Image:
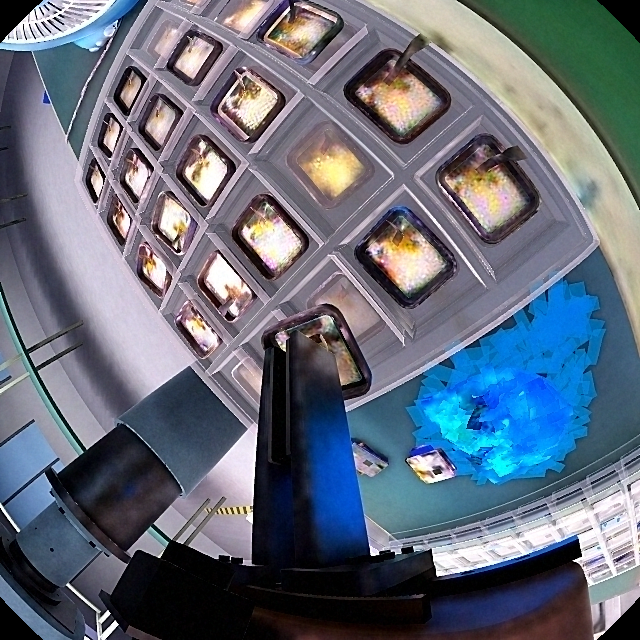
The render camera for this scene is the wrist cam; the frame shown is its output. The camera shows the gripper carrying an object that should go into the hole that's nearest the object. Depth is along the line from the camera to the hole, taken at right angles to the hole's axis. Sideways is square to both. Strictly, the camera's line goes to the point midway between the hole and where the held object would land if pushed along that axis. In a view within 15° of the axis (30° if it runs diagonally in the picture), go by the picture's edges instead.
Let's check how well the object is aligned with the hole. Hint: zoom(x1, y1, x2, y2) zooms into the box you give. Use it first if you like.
zoom(210, 200, 510, 500)
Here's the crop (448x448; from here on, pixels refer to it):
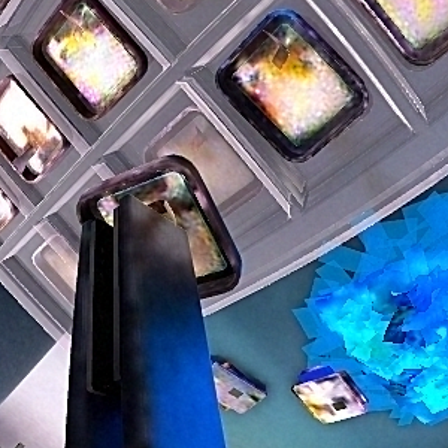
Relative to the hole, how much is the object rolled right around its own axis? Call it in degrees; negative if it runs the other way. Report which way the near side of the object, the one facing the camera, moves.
+18
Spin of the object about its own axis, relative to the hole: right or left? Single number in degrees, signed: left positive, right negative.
-18
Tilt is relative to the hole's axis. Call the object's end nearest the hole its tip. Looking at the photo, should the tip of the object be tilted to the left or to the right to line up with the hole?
To the right.
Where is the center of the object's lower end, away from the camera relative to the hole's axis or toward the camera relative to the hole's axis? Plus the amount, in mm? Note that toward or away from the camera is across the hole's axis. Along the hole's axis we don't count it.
toward, 3.9 mm
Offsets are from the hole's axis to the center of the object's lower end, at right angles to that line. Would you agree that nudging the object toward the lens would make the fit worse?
Yes
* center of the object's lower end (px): (164, 230)
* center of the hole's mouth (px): (189, 187)
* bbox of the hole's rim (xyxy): [96, 80, 293, 276]
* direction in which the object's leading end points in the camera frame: [0.24, -0.42, 0.87]
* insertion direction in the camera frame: [0.40, -0.39, 0.83]
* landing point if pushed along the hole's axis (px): (201, 185)
